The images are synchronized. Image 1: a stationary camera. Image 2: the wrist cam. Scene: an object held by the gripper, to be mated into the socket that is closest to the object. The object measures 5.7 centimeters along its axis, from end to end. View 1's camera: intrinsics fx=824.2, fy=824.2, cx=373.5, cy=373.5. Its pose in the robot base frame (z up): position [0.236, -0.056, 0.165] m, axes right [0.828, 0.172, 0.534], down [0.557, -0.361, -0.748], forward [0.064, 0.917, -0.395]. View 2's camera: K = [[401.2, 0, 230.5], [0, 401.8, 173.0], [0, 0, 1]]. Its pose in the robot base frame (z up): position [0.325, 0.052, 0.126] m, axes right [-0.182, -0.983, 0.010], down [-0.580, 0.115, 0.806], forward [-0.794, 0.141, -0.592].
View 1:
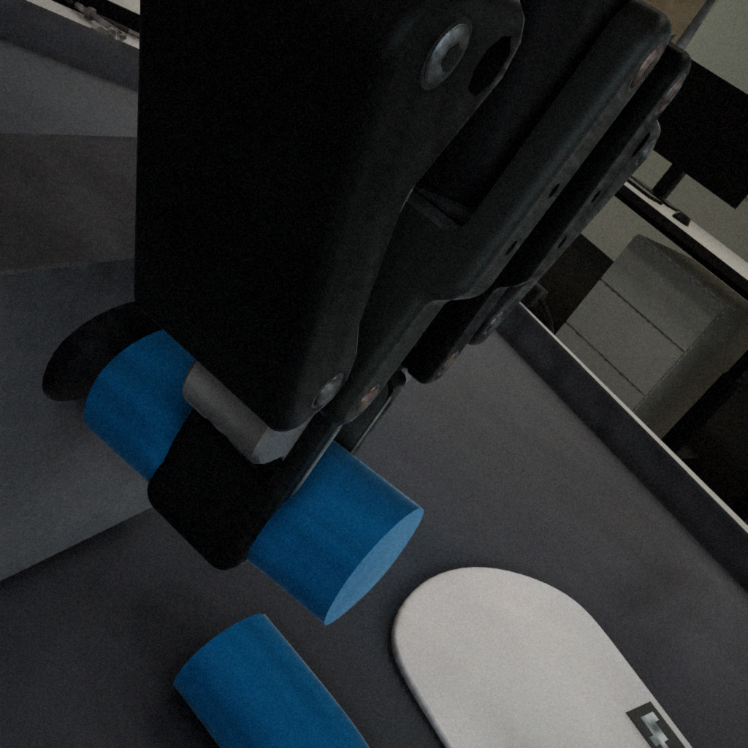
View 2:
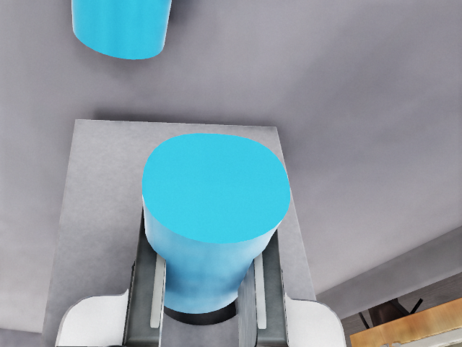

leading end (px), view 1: [148, 379]
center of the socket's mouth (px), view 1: [113, 350]
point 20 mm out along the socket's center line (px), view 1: [181, 418]
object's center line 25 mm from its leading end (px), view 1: [240, 455]
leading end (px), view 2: [196, 273]
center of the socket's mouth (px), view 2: [202, 286]
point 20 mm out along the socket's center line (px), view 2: [210, 260]
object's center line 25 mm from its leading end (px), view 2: [205, 244]
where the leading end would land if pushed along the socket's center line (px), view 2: [193, 282]
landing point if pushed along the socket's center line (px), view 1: [121, 352]

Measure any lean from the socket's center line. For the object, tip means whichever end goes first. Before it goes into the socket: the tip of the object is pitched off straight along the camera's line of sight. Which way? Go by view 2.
Away from the lens

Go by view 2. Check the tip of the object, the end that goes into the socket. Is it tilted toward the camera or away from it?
Away from it

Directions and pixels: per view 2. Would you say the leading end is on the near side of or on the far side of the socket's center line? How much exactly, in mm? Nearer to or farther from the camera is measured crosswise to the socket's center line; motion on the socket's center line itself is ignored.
0.3 mm to the far side

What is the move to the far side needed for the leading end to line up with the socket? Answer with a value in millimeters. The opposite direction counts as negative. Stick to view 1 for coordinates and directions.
-2.9

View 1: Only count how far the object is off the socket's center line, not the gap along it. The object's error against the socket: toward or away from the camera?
Away

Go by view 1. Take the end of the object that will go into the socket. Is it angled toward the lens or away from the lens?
Away from the lens

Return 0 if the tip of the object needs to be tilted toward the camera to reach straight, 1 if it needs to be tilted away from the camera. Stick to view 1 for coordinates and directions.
0
